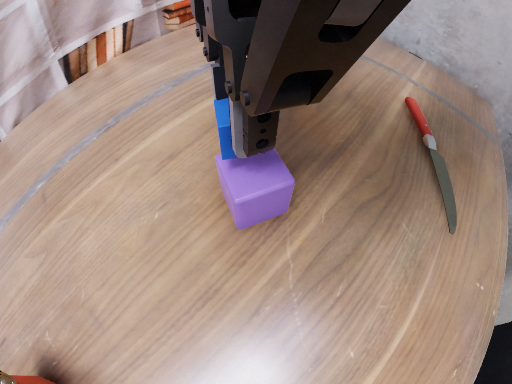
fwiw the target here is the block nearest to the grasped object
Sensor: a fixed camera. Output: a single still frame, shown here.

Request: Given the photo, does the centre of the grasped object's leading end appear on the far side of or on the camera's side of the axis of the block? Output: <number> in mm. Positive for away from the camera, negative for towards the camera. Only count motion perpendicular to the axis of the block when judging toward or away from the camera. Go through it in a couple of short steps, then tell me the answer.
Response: Leading end at (240, 142), block at (253, 166)
Gap along the axis ≈ 17.2 mm
Pushed straight on, it lands at (241, 160)
Its miss has a component of 6.4 px away from the camera
Scale that way ≈ 1.17 px/mm
Offset = 6.4 / 1.17 = 5.5 mm
Answer: 5.5

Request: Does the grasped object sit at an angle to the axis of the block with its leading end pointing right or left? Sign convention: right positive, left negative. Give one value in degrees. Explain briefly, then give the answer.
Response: Leading end at (240, 142)
10 mm back along its center line: (239, 129)
If it were straight, that would be at (239, 129)
The difference has a component of 0.3 px right
At about 1.76 px/mm, that's 0.3 / 1.76 = 0.2 mm
Its top leans asin(0.2 / 10) = 1° that way, so its leading end points left
Answer: -1

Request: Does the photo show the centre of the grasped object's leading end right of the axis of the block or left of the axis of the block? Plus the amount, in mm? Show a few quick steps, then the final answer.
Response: Leading end at (240, 142), block at (253, 166)
Gap along the axis ≈ 17.2 mm
Pushed straight on, it lands at (241, 160)
Its miss has a component of 11.9 px left
Scale that way ≈ 1.54 px/mm
Offset = 11.9 / 1.54 = 7.7 mm
Answer: 7.7 mm left

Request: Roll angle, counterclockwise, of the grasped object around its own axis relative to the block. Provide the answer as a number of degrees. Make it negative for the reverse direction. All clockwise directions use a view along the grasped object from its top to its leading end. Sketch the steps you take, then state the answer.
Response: Across its leading end, its midline runs from (219, 145) to (260, 139)
Matched to the block, that would run from (220, 147) to (259, 136)
So it's rolled about 10° clockwise
Answer: -10
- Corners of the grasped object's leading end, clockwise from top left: (217, 131), (256, 126), (265, 153), (222, 160)
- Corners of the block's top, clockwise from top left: (214, 154), (268, 138), (296, 180), (234, 202)
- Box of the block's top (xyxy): [214, 138, 296, 202]
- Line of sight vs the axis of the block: 40°
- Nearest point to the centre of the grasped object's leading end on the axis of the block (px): (253, 148)
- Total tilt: 1°
